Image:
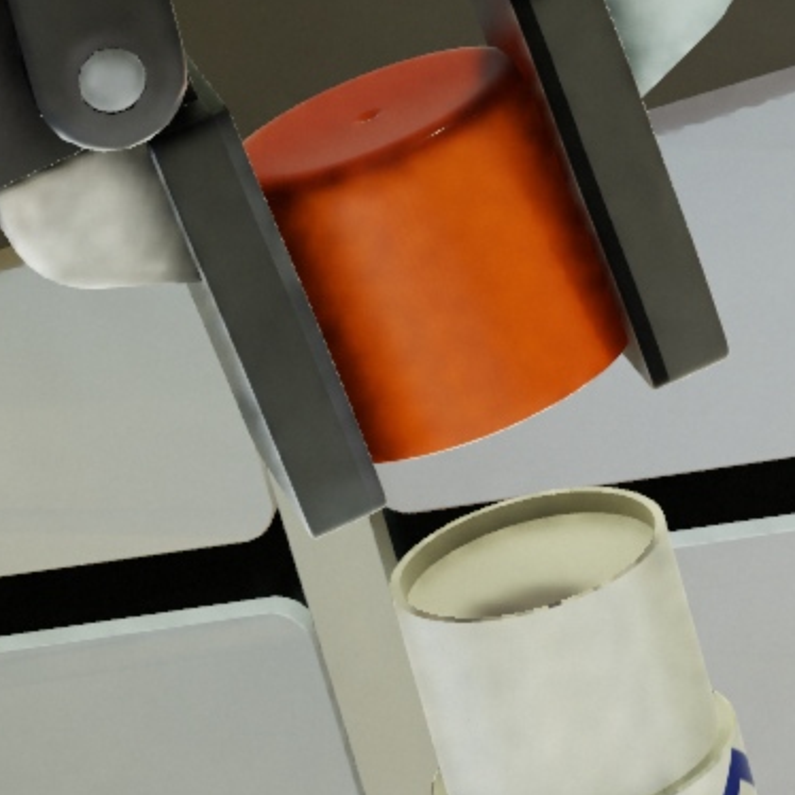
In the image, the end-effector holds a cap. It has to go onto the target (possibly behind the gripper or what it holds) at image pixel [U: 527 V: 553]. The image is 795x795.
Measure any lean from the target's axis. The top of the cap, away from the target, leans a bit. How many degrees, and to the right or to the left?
7° to the left
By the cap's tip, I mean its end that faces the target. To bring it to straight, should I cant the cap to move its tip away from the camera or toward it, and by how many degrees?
Tip away from the camera, 4°
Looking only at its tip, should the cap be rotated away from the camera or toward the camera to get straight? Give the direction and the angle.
Away from the camera, 4°
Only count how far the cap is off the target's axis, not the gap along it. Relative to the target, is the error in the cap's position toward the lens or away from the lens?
Toward the lens
